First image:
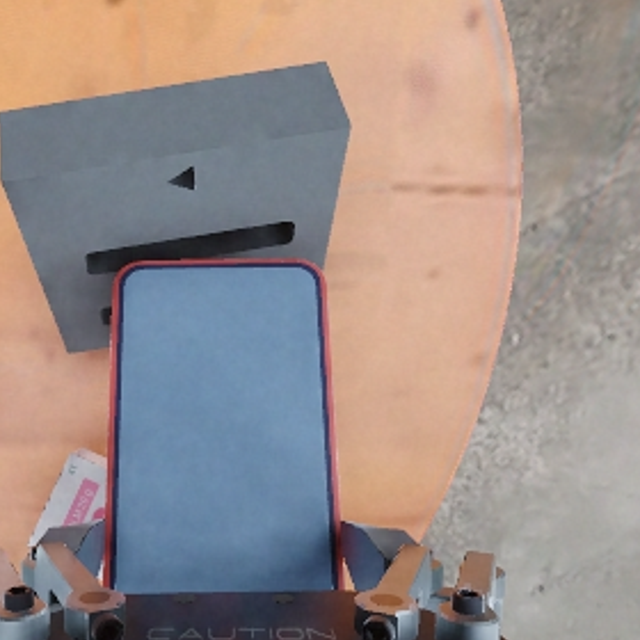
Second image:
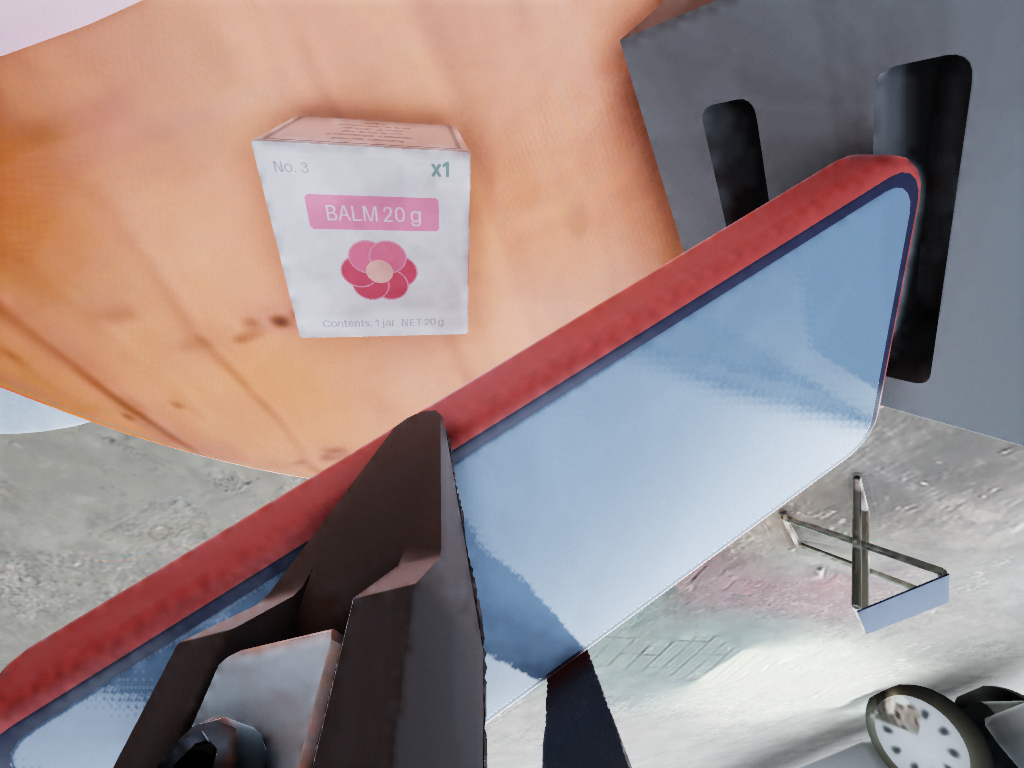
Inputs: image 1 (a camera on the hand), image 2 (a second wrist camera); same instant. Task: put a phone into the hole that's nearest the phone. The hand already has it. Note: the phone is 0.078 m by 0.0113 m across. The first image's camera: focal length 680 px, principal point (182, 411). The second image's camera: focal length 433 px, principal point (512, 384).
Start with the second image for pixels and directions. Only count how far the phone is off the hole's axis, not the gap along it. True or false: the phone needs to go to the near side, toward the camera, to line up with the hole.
True
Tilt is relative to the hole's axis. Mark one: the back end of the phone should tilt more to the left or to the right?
right
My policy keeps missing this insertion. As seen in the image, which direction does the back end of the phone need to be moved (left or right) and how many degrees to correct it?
Right, 14 degrees
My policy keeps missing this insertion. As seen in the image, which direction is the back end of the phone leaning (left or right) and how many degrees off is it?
Left, 14 degrees
